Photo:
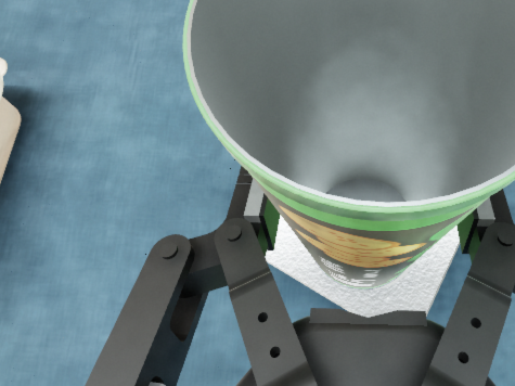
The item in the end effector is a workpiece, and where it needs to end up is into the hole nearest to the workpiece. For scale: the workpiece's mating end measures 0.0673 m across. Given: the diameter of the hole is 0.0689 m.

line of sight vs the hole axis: 1 degree
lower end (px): (362, 231)
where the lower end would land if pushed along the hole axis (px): (362, 231)

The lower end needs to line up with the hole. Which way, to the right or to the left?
right

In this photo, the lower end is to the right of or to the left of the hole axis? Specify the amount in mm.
left, 4 mm
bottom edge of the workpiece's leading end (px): (363, 290)
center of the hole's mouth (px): (368, 232)

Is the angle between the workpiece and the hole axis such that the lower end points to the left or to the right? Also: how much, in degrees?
left, 1 degree

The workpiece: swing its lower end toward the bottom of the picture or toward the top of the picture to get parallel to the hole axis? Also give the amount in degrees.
up, 9 degrees
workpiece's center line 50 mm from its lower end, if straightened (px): (362, 228)

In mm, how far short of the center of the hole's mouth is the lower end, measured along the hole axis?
Hard to tell when looking along the axis: probably 0 to 21 mm. A side view would help.
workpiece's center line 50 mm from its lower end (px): (364, 213)
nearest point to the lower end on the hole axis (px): (368, 231)
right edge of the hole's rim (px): (422, 232)
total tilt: 9 degrees
